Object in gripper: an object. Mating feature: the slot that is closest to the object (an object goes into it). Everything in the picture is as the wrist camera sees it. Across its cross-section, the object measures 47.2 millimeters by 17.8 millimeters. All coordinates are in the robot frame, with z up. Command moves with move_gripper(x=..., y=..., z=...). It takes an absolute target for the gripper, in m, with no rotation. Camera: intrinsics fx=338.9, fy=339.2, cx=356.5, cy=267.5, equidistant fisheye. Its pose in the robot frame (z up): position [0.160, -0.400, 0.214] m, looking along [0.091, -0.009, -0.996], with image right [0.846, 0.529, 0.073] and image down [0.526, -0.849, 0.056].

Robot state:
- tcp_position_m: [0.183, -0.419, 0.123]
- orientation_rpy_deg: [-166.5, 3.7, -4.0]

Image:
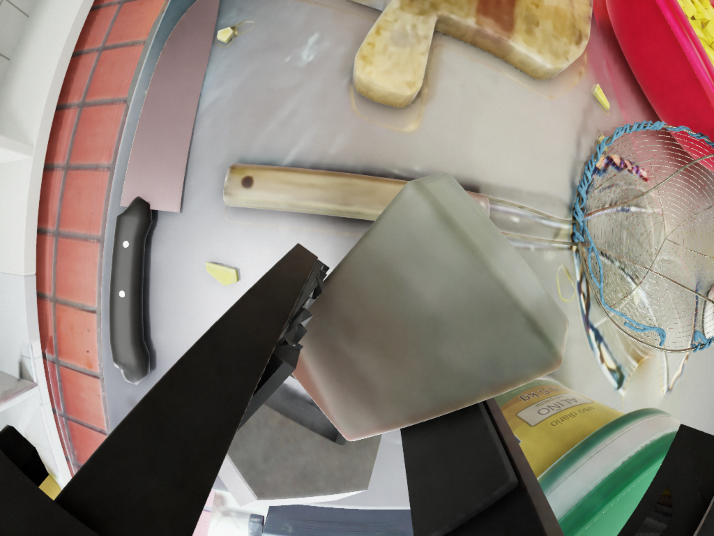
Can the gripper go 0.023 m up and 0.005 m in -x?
move_gripper(x=0.178, y=-0.419, z=0.146)
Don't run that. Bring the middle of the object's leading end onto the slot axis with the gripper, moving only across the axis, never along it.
move_gripper(x=0.183, y=-0.419, z=0.123)
